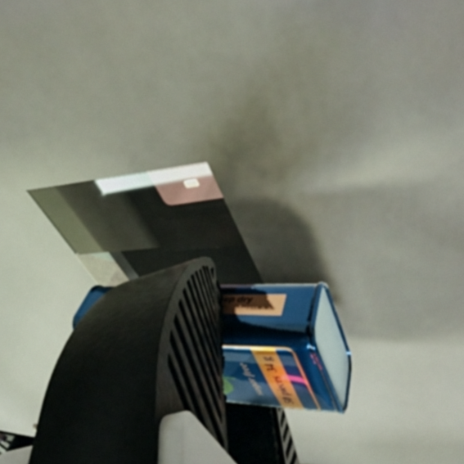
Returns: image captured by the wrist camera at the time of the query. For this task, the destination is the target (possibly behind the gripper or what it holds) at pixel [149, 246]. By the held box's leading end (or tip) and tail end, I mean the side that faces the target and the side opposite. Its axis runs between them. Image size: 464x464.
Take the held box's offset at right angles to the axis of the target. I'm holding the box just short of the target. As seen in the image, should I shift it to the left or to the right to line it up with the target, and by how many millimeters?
To the left, 30.2 mm
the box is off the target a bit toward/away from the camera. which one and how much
away, 2.2 mm
